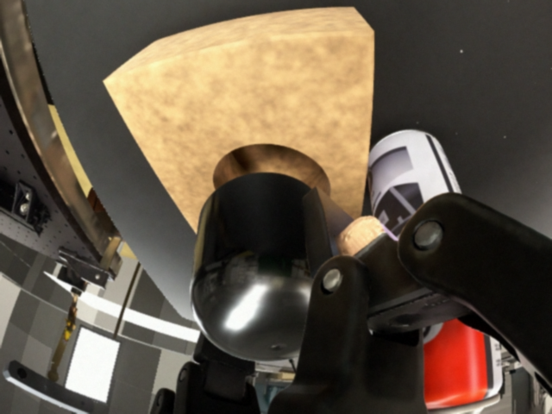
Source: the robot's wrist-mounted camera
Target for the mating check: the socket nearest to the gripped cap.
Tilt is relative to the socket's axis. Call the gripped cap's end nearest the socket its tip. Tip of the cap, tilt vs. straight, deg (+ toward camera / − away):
-19°

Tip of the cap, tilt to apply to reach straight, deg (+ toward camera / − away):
19°

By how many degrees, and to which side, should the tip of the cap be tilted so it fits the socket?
11° to the right
